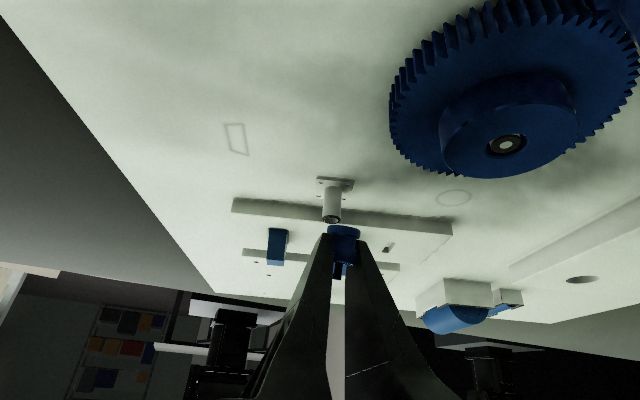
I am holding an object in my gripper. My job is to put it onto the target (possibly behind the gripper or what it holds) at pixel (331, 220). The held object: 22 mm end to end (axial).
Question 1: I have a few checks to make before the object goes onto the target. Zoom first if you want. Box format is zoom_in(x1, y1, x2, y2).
zoom_in(280, 190, 390, 300)
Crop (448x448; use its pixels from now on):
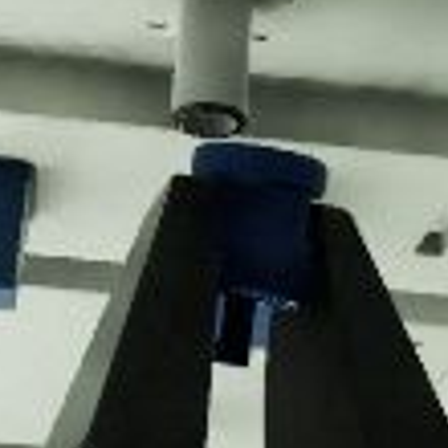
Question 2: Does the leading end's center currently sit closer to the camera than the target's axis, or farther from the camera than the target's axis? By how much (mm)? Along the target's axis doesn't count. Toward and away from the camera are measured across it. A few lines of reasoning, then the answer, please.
Leading end at (261, 156), target at (208, 124)
Gap along the axis ≈ 3.5 mm
Pushed straight on, it lands at (262, 126)
Its miss has a component of 0.0 px farther from the camera
Scale that way ≈ 4.03 px/mm
Offset = 0.0 / 4.03 = 0.0 mm
Answer: 0.0 mm
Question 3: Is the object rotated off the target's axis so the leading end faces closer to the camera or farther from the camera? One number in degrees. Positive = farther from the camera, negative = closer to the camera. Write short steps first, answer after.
If it were straight, the object would be seen about 65° from end-on
It's seen about 80° from end-on
Its tail end leans 80 - 65 = 15° farther from the camera, so its leading end points closer to the camera
Answer: -15
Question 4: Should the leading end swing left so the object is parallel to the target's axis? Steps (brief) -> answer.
Leading end at (261, 156)
20 mm back along its center line: (233, 343)
If it were straight, that would be at (254, 336)
The difference has a component of 20.2 px left
At about 9.76 px/mm, that's 20.2 / 9.76 = 2.1 mm
Its tail end leans asin(2.1 / 20) = 6° that way, so its leading end points right
Answer: Yes
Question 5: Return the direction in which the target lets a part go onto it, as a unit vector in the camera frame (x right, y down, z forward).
[0.07, -0.87, 0.49]
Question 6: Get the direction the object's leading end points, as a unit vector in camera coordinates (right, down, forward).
[0.16, -0.96, 0.24]
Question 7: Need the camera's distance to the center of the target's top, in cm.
14.7 cm
